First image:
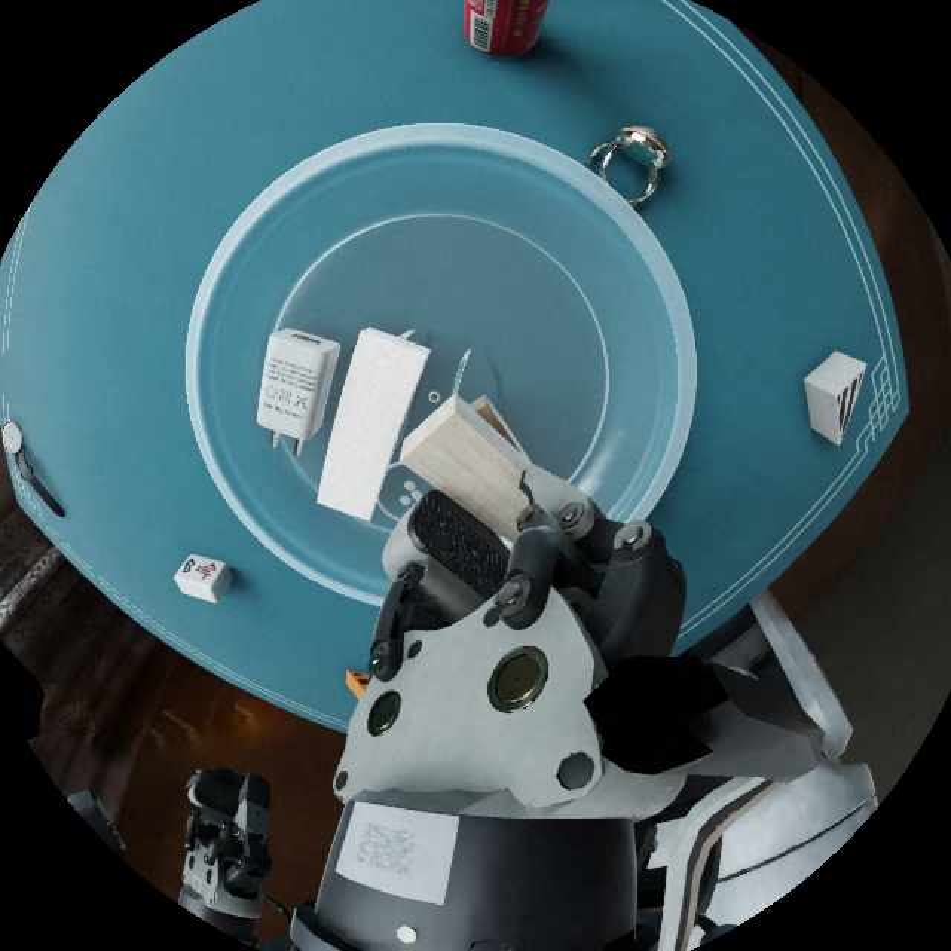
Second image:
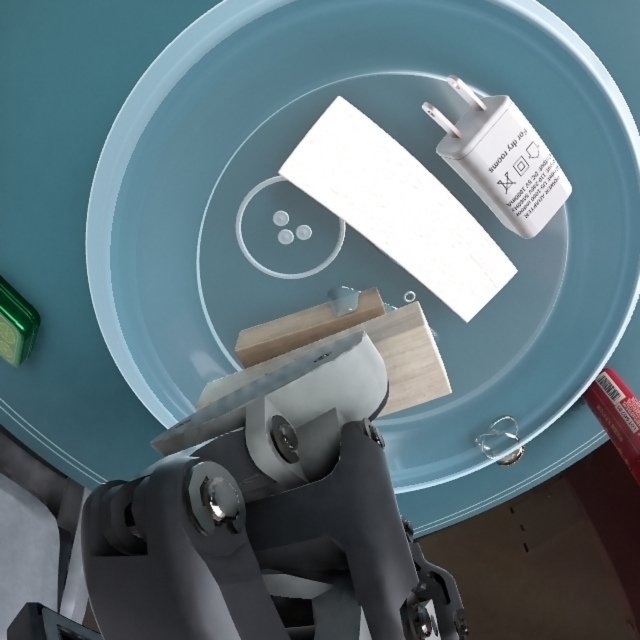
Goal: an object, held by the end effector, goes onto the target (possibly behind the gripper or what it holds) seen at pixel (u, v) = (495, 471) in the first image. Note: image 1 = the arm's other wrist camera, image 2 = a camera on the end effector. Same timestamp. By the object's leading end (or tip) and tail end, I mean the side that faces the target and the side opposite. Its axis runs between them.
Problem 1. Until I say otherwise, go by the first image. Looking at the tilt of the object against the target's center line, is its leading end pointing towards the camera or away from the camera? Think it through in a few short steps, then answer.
If it were straight, the object would be seen about 31° from end-on
It's seen about 40° from end-on
Its tail end leans 40 - 31 = 9° away from the camera, so its leading end points towards the camera
=> Towards
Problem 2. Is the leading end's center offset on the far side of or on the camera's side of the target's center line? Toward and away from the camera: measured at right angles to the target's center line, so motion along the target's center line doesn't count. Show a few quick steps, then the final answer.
The first image: leading end at (503, 480), target at (495, 471)
The second image: leading end at (316, 377), target at (318, 357)
Let g be the gap along the axis, d the offset away from the first image's camera, and s the offset to the right in the first image
s ≈ 2.8 mm
In the first image it looks 4.7 mm out along the axis: 0.49 g + 0.87 d - 0.02 s = 4.7
In the second image it looks 7.4 mm out along the axis: 0.63 g - 0.09 d + 0.77 s = 7.4
Solving: g = 8.4 mm, d = 0.7 mm
=> Far side
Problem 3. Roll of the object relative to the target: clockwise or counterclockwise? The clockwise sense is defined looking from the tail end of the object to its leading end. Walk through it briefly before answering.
Across its leading end, its midline runs from (479, 498) to (529, 461)
Matched to the target, that would run from (475, 495) to (533, 465)
So it's rolled about 10° counterclockwise
=> Counterclockwise
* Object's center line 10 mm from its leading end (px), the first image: (506, 495)
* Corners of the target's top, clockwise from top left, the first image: (430, 438), (487, 402), (553, 500), (502, 528)
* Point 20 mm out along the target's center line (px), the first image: (499, 494)
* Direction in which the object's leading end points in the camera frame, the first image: [-0.04, -0.62, 0.78]
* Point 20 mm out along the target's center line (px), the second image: (320, 394)
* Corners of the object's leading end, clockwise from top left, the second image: (206, 383), (417, 299), (444, 365), (247, 427)
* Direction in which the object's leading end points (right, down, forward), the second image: [0.11, -0.52, 0.85]
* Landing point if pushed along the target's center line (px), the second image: (316, 363)
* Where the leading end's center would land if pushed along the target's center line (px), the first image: (502, 471)
